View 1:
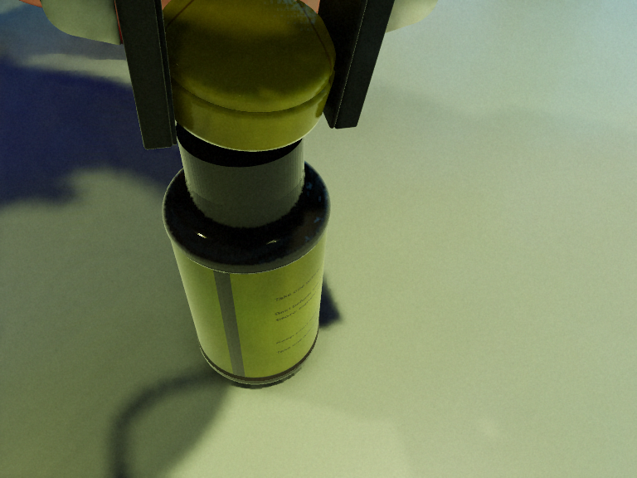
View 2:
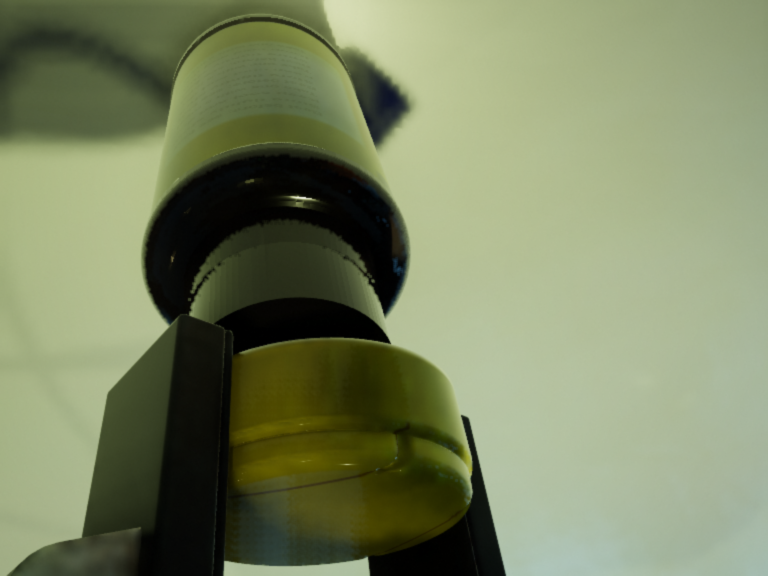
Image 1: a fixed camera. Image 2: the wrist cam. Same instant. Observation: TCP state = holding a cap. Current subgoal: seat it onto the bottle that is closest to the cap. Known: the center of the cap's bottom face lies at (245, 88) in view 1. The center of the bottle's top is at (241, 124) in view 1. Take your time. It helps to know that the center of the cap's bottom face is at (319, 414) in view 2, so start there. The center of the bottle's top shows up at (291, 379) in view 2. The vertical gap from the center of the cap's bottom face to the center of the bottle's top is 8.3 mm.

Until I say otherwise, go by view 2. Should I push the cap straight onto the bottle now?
Not yet. Tilt the cap's tail end 3° right and 13° to the near side, pivoting on its leading end. Move the cap 3.5 mm left. Then push it straight on.
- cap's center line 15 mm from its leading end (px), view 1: (249, 36)
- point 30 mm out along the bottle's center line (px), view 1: (229, 5)
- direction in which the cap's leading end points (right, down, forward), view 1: [-0.19, 0.50, 0.85]
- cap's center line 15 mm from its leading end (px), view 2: (323, 517)
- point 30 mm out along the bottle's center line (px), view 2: (306, 563)
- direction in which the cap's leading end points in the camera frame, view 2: [-0.11, -0.78, 0.61]
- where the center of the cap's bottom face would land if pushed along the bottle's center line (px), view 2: (314, 373)
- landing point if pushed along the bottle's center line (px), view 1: (247, 116)
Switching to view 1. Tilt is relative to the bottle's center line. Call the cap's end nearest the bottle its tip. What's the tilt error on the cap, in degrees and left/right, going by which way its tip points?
7° left
